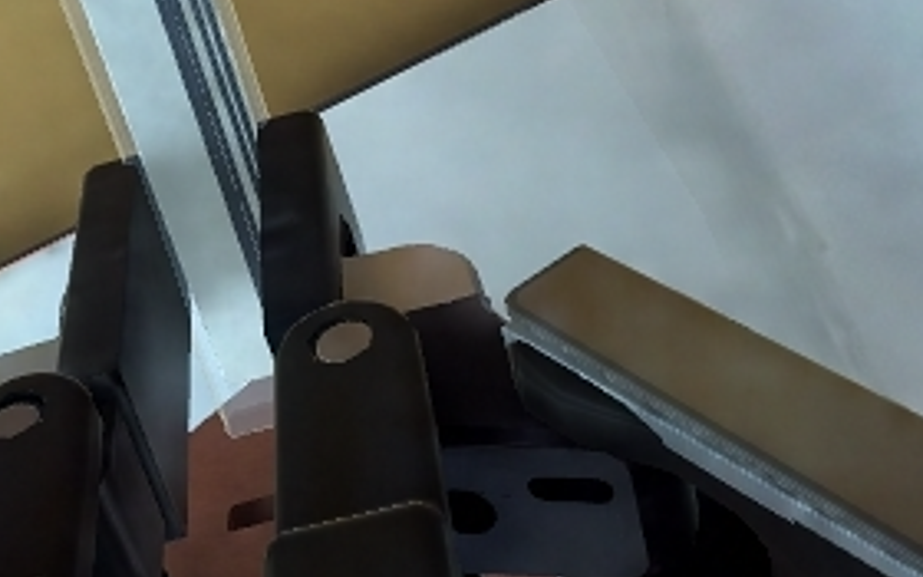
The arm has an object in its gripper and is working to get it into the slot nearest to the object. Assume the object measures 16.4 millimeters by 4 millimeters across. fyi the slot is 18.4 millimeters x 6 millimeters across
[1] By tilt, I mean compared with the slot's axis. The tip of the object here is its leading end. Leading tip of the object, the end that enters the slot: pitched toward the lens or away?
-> Away

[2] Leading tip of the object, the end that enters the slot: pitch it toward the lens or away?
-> Toward the lens

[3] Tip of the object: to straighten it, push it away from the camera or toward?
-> Toward

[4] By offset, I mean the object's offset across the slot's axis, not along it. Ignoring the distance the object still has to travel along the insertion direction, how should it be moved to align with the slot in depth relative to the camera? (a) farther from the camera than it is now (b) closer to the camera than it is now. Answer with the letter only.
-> b

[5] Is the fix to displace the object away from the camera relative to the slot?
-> No

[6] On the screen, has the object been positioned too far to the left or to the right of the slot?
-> It has been positioned too far to the right.

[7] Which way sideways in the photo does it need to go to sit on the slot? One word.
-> left
